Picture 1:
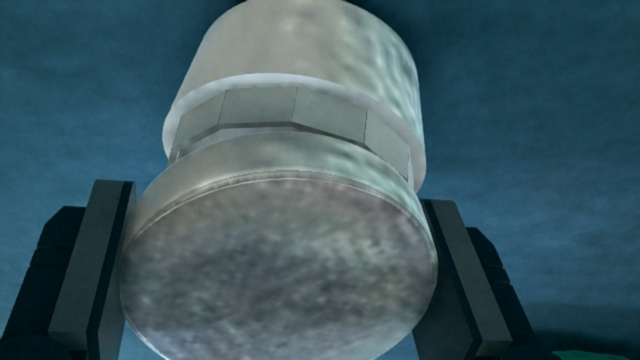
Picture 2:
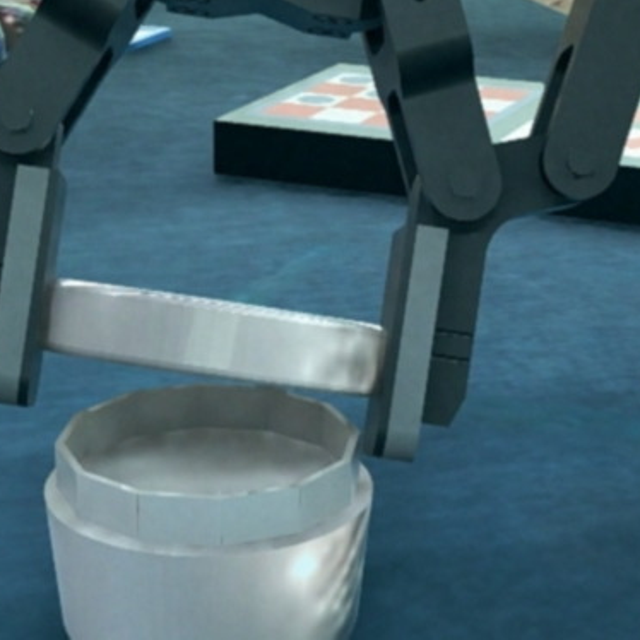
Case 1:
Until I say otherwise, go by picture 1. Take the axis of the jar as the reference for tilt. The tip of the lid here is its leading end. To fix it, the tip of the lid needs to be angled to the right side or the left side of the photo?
It needs to be angled to the right side.
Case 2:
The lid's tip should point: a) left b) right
b
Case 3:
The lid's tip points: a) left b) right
a
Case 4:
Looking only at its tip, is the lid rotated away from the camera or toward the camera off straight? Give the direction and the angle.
Away from the camera, 19°
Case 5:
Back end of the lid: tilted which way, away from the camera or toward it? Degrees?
Toward the camera, 19°
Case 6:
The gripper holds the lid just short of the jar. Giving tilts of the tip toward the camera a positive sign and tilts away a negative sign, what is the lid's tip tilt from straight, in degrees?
-19°
